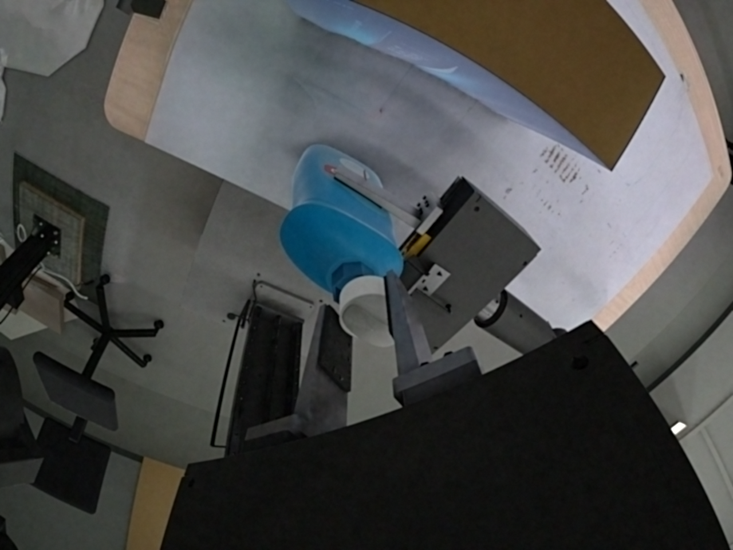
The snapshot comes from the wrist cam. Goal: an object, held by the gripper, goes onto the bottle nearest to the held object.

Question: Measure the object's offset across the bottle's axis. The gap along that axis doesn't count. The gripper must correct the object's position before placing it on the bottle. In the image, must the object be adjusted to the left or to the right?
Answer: To the left

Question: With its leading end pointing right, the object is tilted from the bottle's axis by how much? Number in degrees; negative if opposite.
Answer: +1

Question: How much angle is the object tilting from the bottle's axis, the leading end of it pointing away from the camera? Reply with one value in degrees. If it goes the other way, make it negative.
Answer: +1

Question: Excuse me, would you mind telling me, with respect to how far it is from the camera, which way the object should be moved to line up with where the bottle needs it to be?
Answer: Nearer the camera

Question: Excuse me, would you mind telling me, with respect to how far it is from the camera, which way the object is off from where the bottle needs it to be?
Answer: Too far from the camera
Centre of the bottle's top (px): [354, 292]
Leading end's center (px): [368, 298]
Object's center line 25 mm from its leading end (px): [372, 331]
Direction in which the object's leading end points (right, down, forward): [-0.08, -0.60, 0.80]
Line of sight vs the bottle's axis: 41°
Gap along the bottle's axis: 4 mm
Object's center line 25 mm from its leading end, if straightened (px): [372, 331]
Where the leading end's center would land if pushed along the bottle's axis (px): [367, 293]
